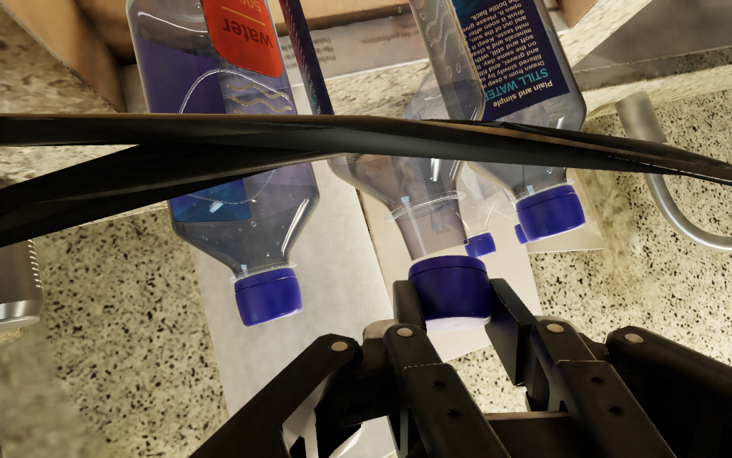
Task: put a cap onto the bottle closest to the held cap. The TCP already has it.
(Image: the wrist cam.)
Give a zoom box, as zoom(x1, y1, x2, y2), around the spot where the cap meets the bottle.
zoom(380, 200, 530, 350)
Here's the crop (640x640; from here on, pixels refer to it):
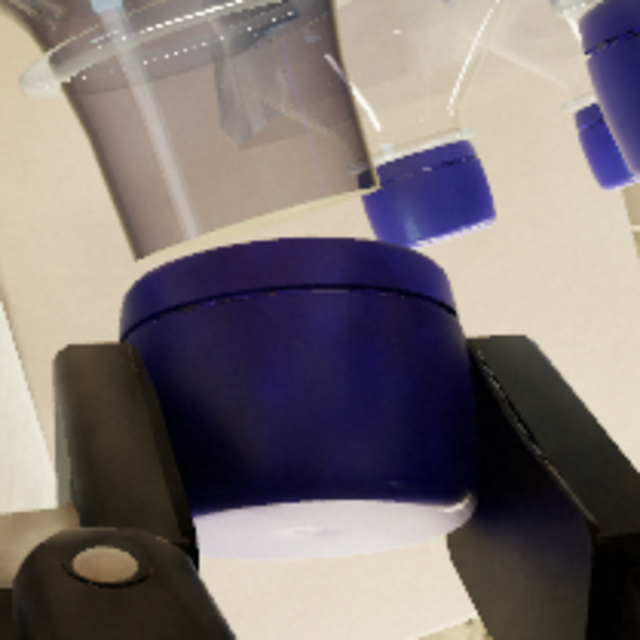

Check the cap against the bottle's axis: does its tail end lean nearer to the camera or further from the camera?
nearer

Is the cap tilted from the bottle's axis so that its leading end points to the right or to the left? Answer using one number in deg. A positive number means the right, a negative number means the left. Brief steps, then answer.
Leading end at (282, 289)
20 mm back along its center line: (304, 511)
If it were straight, that would be at (353, 506)
The difference has a component of 47.9 px to the left
At about 11.62 px/mm, that's 47.9 / 11.62 = 4.1 mm
Its tail end leans asin(4.1 / 20) = 12° that way, so its leading end points to the right
Final answer: 12

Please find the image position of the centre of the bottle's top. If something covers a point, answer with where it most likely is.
(256, 226)

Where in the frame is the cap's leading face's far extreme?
(287, 335)

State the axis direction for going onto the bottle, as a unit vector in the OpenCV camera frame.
[-0.29, -0.95, 0.15]

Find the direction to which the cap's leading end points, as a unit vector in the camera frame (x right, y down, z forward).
[-0.02, -0.92, 0.40]

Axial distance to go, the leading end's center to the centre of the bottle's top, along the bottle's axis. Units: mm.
6.1 mm

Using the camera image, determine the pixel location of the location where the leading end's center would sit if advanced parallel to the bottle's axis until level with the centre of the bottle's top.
(260, 224)
